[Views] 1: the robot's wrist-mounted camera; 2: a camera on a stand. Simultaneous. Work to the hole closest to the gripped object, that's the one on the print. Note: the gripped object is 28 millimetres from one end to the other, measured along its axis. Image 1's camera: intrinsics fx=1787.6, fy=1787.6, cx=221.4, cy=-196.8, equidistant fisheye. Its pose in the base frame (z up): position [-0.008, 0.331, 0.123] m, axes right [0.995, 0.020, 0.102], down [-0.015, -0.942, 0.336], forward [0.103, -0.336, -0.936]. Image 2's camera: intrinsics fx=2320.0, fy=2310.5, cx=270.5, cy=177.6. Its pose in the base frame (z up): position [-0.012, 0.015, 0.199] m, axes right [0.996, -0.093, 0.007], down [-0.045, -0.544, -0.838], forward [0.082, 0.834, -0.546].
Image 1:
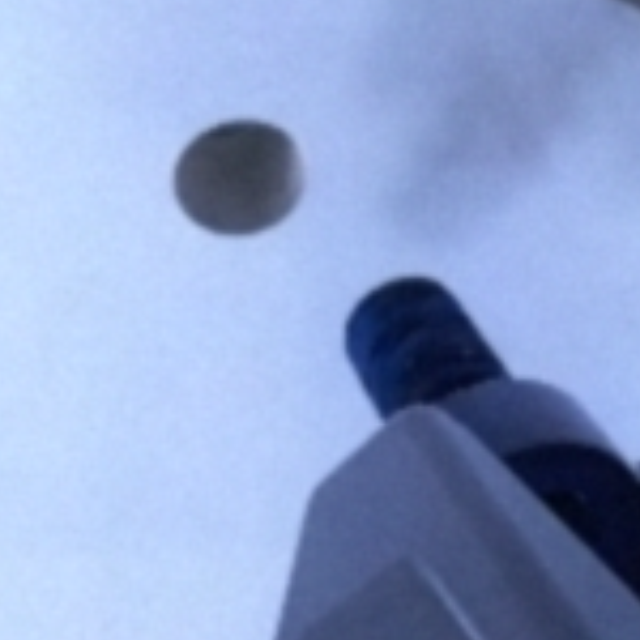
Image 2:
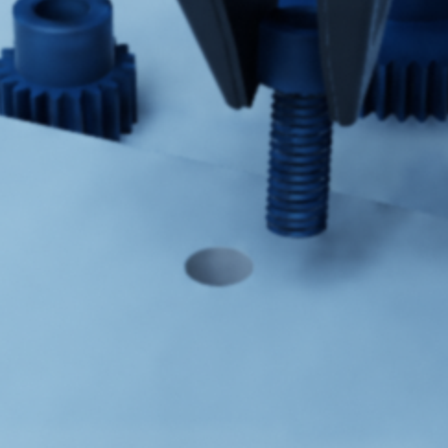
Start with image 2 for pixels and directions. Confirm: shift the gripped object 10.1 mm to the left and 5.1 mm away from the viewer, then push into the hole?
No. Tilt the gripped object's tail end 2° to the left and 12° toward the viewer, pivoting on its leading end. Then make that move, and guide it straight in.
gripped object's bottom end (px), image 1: [402, 328]
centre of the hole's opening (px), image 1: [241, 179]
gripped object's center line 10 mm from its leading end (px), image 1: [444, 396]
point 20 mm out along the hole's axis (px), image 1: [280, 358]
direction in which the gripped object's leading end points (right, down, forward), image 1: [-0.16, -0.14, 0.98]
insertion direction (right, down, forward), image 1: [-0.10, -0.34, 0.94]
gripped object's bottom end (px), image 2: [296, 226]
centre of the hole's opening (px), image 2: [219, 265]
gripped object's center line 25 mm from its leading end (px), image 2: [306, 42]
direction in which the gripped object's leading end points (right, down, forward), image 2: [-0.05, 0.93, 0.36]
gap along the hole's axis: 9.9 mm
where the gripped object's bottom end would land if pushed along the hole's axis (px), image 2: [295, 288]
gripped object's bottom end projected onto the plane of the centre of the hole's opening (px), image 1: [375, 245]
